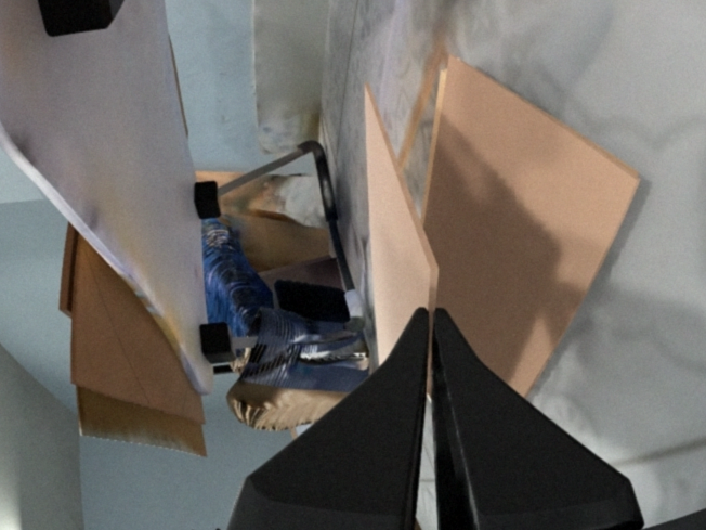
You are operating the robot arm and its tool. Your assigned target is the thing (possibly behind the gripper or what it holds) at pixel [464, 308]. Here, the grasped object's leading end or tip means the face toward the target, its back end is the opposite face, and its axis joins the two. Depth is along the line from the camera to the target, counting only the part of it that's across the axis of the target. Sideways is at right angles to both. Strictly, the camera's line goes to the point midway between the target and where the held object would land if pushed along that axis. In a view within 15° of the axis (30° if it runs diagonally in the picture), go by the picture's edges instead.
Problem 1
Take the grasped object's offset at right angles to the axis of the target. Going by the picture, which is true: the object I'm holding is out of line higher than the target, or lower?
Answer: lower
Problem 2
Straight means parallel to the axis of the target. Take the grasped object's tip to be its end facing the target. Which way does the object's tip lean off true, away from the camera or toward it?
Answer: Toward
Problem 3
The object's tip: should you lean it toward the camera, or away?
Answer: away
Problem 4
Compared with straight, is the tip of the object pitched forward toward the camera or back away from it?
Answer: The tip is pitched forward toward the camera.
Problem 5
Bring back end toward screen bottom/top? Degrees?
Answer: Toward screen bottom, 5°
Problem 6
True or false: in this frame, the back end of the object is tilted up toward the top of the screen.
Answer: True
